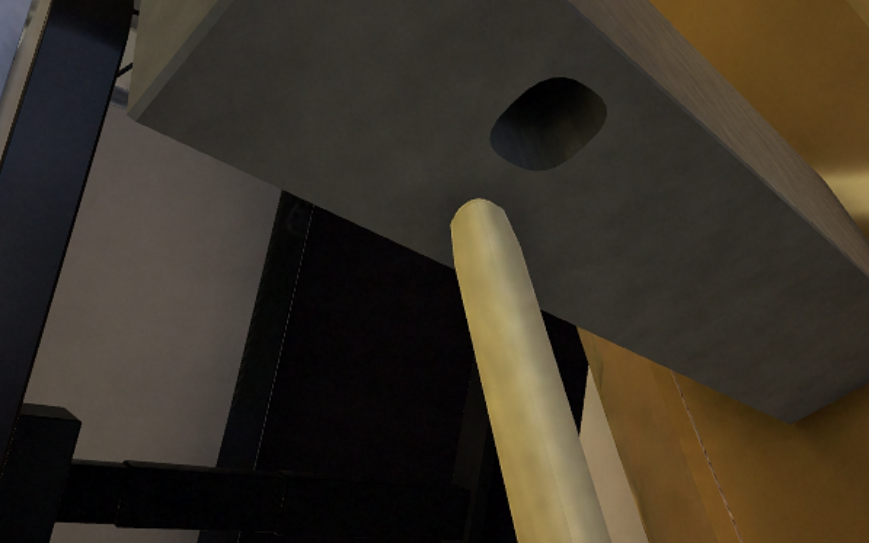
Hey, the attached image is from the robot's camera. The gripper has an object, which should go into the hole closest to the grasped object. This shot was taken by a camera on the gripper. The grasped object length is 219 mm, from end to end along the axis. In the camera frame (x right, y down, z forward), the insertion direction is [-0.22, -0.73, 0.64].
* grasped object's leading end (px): (475, 210)
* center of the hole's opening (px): (548, 126)
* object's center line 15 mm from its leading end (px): (541, 457)
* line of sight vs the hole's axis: 44.8 degrees
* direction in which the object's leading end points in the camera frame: [-0.22, -0.81, 0.54]
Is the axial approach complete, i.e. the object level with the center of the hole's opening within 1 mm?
no
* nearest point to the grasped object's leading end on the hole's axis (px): (589, 222)
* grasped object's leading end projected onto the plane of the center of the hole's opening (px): (445, 109)
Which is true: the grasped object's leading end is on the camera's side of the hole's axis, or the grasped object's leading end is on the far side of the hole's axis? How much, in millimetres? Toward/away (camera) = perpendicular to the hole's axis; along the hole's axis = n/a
camera's side, 4.8 mm
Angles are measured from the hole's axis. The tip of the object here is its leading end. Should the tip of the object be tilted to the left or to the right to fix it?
The tip should be tilted to the left.
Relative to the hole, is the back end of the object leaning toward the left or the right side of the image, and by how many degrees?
Toward the left side, 1.8 degrees
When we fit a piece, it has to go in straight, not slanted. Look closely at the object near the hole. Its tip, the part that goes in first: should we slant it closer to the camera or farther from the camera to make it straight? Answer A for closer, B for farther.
B
